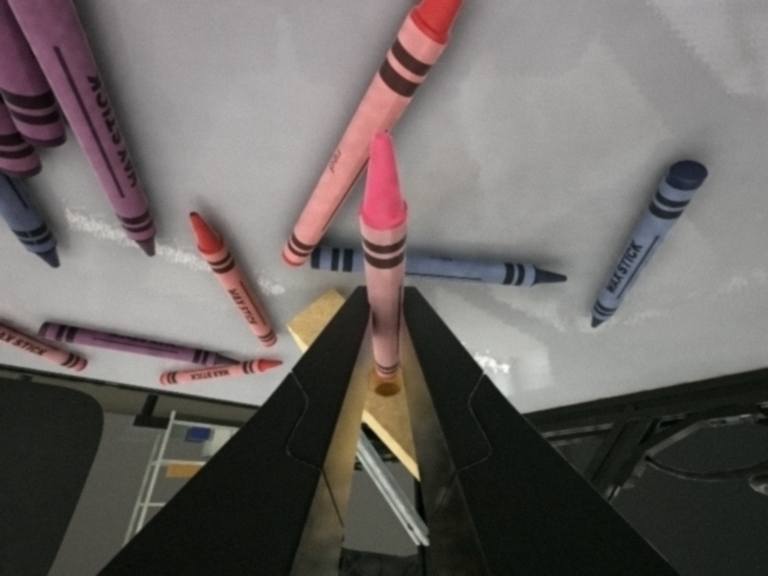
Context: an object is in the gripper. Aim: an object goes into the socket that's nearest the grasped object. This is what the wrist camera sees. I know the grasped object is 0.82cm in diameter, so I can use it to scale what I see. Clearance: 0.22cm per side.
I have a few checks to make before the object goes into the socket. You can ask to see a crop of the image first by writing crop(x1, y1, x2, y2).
crop(330, 320, 430, 420)
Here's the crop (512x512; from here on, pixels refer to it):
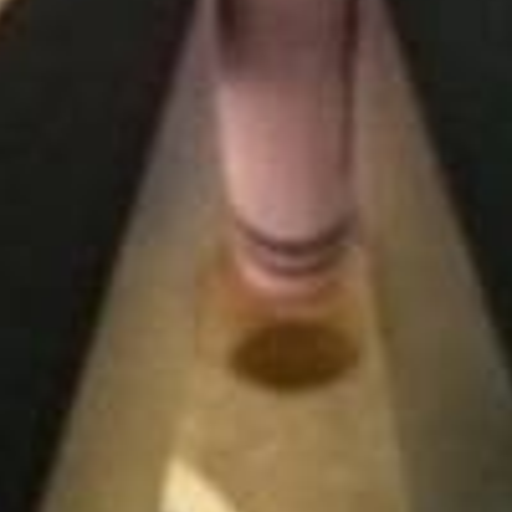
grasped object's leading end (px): (294, 252)
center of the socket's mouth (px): (290, 301)
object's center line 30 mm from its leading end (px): (290, 69)
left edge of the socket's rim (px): (198, 307)
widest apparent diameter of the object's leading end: 116 px
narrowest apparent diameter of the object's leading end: 111 px
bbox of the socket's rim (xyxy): [200, 214, 381, 392]
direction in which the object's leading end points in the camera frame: [0.02, 0.53, 0.85]
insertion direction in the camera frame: [0.03, 0.52, 0.85]
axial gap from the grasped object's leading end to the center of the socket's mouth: 1 mm
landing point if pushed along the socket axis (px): (295, 258)
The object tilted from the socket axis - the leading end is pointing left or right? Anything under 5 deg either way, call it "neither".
neither
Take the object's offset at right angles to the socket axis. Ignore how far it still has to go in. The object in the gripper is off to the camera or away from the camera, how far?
Away from the camera, 3 mm.
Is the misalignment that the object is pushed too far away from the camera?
Yes
